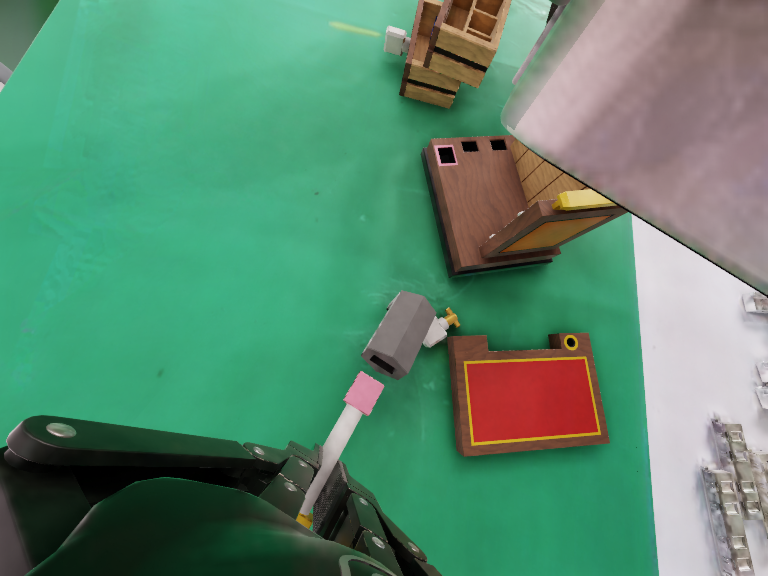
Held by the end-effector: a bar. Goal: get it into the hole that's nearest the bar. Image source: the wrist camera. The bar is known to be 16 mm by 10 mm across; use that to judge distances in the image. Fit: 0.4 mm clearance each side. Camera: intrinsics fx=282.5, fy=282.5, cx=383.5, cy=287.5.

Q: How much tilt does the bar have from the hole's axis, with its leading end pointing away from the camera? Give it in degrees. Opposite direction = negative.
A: -10
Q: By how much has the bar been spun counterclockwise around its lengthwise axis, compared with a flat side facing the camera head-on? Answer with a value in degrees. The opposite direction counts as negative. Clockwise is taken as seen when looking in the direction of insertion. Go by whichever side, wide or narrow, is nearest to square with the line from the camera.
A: -3
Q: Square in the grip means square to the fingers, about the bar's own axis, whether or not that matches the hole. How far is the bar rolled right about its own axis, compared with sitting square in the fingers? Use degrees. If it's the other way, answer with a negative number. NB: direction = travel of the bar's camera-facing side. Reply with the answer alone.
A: -4
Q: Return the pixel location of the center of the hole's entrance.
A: (383, 364)
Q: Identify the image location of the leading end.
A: (371, 378)
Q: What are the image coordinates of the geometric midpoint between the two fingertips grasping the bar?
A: (318, 472)
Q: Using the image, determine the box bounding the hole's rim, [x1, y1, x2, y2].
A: [369, 354, 398, 374]
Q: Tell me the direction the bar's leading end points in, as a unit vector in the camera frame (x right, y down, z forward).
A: [0.48, -0.76, 0.43]
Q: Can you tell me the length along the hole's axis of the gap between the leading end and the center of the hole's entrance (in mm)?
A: 11.1 mm
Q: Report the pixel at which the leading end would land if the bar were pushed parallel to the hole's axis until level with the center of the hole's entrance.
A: (380, 362)
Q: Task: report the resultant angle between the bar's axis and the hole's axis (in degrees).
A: 10°
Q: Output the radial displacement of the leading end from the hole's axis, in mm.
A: 2.2 mm
